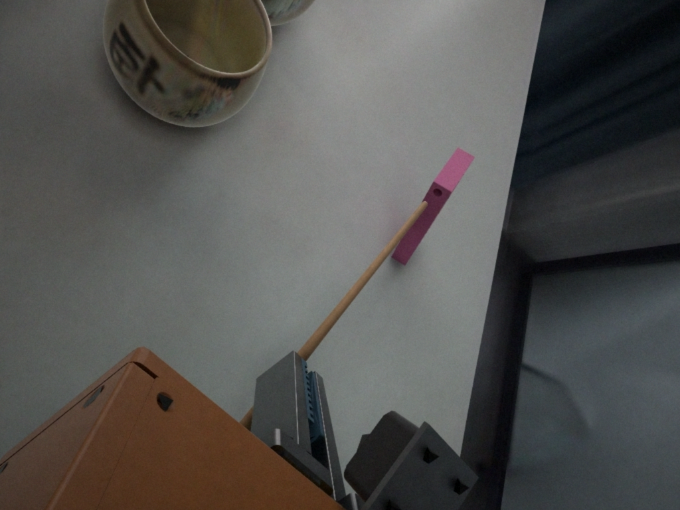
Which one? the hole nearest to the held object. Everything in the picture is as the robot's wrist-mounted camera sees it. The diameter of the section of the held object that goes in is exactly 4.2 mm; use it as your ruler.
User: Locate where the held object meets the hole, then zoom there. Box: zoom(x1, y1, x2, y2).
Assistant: zoom(380, 160, 480, 260)
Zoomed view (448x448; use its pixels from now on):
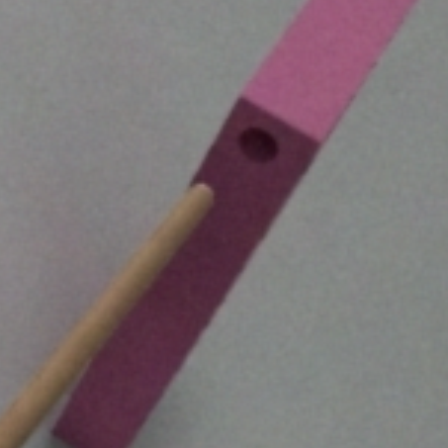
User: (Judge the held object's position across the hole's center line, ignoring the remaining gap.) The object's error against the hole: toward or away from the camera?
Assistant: Toward
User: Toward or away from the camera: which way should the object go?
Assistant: Away from the camera
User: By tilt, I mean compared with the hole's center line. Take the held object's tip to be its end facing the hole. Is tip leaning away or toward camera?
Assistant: toward
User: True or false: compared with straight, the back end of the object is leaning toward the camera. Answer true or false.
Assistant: false
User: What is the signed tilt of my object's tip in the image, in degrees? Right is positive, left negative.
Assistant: 3°
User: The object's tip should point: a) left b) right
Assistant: a
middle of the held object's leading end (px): (206, 190)
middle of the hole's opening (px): (258, 145)
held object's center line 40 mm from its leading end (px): (42, 393)
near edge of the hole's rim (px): (267, 132)
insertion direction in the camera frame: [0.52, -0.65, 0.55]
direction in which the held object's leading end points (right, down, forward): [0.61, -0.70, 0.37]
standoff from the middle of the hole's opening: 16.8 mm
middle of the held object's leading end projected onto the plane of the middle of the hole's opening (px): (254, 122)
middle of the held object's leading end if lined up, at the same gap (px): (210, 213)
